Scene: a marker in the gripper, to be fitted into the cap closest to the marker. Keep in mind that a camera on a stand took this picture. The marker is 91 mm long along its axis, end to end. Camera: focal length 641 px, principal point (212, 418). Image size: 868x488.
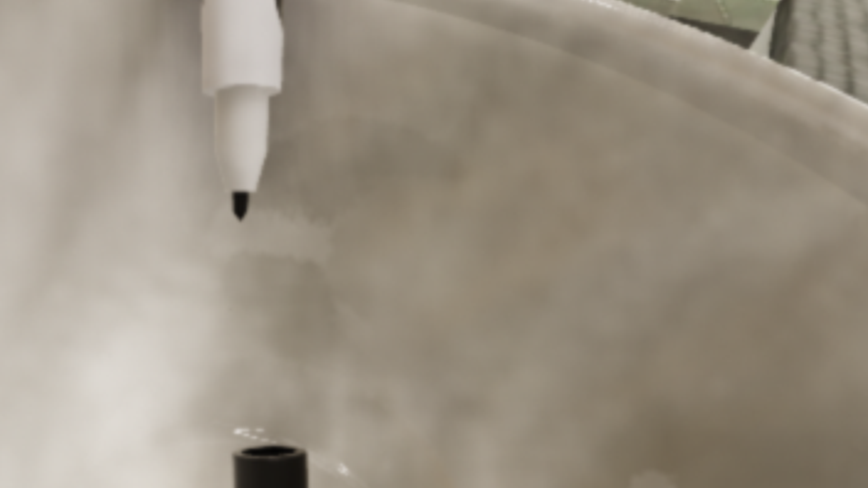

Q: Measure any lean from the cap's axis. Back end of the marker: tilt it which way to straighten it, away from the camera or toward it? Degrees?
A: Away from the camera, 11.5°

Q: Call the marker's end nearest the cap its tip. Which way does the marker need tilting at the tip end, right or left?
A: Right

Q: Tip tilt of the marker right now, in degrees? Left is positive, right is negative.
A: +3.1°

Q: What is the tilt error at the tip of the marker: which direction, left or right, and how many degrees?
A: Left, 3.1°

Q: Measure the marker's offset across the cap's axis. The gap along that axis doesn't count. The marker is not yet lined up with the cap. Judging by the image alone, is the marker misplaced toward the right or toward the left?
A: Toward the left

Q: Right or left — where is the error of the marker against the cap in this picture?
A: Left

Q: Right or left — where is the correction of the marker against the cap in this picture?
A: Right

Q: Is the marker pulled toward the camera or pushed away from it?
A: pushed

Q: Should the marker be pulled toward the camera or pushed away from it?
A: pulled

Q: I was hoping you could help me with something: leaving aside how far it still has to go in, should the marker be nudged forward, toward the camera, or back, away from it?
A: forward
